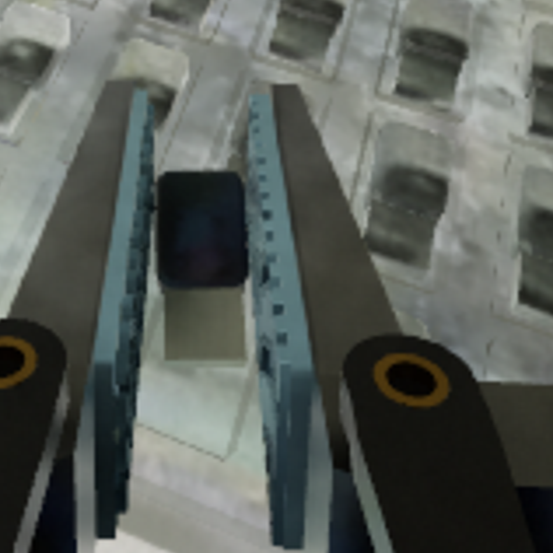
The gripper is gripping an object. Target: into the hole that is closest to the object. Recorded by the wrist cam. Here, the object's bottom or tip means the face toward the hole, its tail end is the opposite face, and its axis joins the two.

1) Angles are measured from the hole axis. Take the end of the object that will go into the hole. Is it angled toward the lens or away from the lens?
Away from the lens

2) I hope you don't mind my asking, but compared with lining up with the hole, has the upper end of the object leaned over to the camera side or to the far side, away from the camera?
Camera side

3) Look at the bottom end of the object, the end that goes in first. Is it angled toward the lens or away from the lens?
away

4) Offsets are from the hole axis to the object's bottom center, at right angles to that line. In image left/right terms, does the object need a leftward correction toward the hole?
No

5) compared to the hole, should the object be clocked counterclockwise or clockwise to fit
clockwise

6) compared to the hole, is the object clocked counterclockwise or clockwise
counterclockwise

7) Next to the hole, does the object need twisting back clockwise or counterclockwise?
clockwise

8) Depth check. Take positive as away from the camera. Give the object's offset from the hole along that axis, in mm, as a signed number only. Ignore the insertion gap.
+3
